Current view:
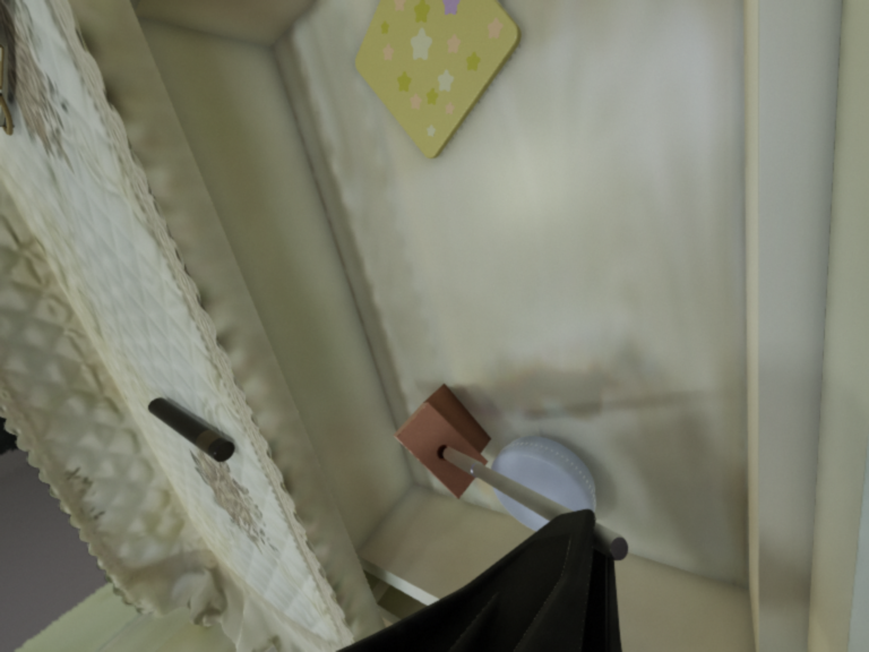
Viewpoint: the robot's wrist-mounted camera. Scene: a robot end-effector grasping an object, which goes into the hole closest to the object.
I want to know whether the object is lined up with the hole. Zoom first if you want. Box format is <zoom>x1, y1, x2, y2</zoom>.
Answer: <zoom>390, 390, 510, 510</zoom>
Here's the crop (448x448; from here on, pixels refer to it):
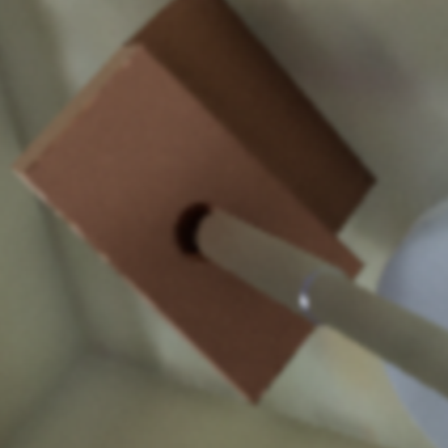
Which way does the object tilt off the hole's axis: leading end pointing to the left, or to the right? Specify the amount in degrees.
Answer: Left, 4°
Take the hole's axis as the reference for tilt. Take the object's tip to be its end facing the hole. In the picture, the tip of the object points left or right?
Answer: left
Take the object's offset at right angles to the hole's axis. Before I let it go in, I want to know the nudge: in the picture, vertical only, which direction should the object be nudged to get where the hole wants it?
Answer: Down
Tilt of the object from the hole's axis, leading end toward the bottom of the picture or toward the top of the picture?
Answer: Up
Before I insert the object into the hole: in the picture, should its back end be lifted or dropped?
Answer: Lifted
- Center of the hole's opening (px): (202, 232)
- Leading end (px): (218, 236)
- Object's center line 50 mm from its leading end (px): (328, 297)
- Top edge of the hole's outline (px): (202, 202)
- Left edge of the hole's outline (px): (174, 232)
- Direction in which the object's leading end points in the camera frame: [-0.28, 0.16, 0.95]
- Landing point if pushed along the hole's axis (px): (188, 222)
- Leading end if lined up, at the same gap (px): (233, 246)
